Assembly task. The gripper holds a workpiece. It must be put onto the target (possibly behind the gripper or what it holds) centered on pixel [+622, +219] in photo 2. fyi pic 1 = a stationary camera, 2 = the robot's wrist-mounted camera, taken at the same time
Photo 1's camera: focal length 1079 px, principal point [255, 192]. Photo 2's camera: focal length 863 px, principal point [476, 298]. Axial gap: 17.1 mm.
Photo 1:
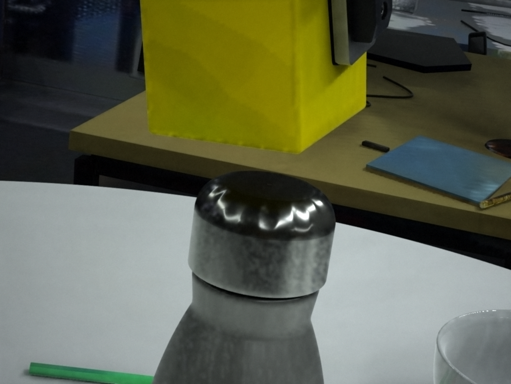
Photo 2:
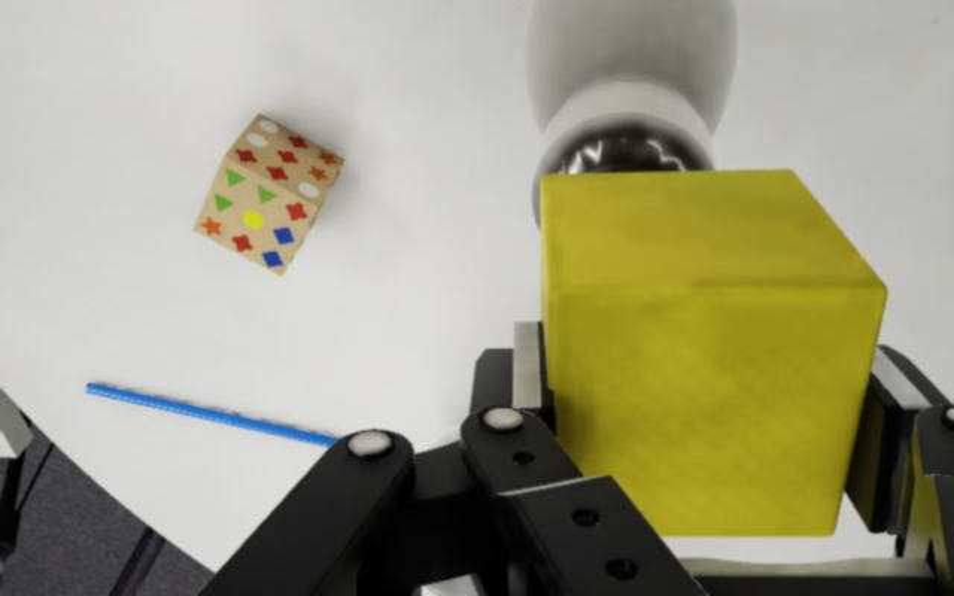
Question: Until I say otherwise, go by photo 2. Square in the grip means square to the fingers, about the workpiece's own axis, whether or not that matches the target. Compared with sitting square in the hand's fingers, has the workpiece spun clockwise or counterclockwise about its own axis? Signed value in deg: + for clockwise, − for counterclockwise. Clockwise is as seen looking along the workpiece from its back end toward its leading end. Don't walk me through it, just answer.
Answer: +0.4
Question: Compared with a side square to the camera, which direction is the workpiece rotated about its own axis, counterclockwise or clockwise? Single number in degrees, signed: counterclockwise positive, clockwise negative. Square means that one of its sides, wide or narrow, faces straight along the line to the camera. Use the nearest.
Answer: -18.7
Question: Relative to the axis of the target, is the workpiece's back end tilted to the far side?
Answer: no
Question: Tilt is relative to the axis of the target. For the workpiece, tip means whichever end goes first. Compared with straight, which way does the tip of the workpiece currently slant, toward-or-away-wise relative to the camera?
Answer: Away from the camera
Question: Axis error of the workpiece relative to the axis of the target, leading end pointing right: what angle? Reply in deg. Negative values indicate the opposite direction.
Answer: -7.2
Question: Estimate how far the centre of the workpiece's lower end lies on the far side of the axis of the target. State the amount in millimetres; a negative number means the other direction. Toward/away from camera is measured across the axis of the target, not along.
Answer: +4.7
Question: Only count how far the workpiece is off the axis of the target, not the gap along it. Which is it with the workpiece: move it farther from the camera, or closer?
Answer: Move it closer to the camera, 4.7 mm.
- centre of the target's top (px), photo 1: [269, 184]
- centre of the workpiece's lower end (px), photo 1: [260, 121]
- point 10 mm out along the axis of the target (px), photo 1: [274, 152]
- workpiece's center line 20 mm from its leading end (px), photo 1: [258, 56]
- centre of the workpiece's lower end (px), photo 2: [658, 280]
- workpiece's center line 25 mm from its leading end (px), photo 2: [677, 342]
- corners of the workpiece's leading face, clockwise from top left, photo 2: [540, 171], [794, 166], [763, 376], [540, 378]
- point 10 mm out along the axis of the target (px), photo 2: [621, 243]
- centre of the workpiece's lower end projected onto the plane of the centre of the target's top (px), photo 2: [657, 237]
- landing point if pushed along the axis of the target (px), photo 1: [252, 175]
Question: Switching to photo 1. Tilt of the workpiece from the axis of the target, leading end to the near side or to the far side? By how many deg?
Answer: 3.7° to the far side
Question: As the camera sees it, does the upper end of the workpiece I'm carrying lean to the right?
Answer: No
